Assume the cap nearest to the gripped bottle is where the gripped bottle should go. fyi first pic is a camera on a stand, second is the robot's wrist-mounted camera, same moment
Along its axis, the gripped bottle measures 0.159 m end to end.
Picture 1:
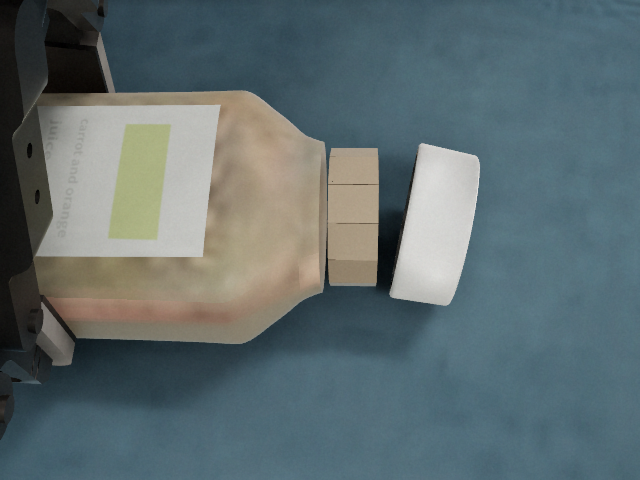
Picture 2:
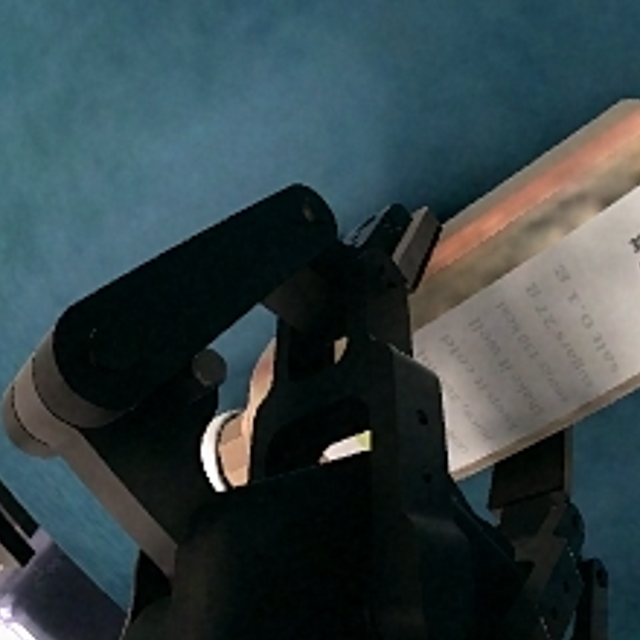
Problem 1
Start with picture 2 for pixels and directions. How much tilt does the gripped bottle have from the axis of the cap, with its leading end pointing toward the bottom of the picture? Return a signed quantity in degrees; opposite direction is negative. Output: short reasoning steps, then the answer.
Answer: Leading end at (258, 462)
50 mm back along its center line: (372, 402)
If it were straight, that would be at (387, 428)
The difference has a component of 28.3 px toward the top of the picture
At about 3.3 px/mm, that's 28.3 / 3.3 = 8.6 mm
Its tail end leans asin(8.6 / 50) = 10° that way, so its leading end points toward the bottom of the picture
Answer: 10
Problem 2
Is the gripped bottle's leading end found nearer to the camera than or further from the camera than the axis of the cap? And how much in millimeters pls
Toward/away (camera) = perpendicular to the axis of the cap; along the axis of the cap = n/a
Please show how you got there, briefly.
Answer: Picture 2: leading end at (258, 462), cap at (253, 463)
Picture 1: leading end at (376, 217), cap at (403, 220)
Let g be the gap along the axis, d the offset away from picture 2's camera, and s the offset downward in picture 2
s ≈ 0.2 mm
In picture 2 it looks 1.8 mm out along the axis: 0.79 g + 0.61 d = 1.8
In picture 1 it looks 7.0 mm out along the axis: 1.0 g + 0.02 d = 7.0
Solving: g = 7.1 mm, d = -6.3 mm
Answer: nearer, 6.3 mm
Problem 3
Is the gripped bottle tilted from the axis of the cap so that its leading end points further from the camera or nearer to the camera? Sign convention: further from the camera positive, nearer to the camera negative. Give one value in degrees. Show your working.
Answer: If it were straight, the gripped bottle would be seen about 53° from end-on
It's seen about 50° from end-on
Its tail end leans 53 - 50 = 3° nearer to the camera, so its leading end points further from the camera
Answer: 3
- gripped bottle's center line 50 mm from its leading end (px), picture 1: (185, 216)
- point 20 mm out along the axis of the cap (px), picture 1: (330, 206)
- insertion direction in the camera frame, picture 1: [0.98, 0.19, -0.09]
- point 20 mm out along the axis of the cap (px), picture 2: (297, 452)
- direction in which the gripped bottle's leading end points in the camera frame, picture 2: [-0.75, 0.51, 0.41]
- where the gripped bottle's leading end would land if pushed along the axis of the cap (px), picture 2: (243, 466)
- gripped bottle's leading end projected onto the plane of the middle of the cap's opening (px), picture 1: (403, 223)
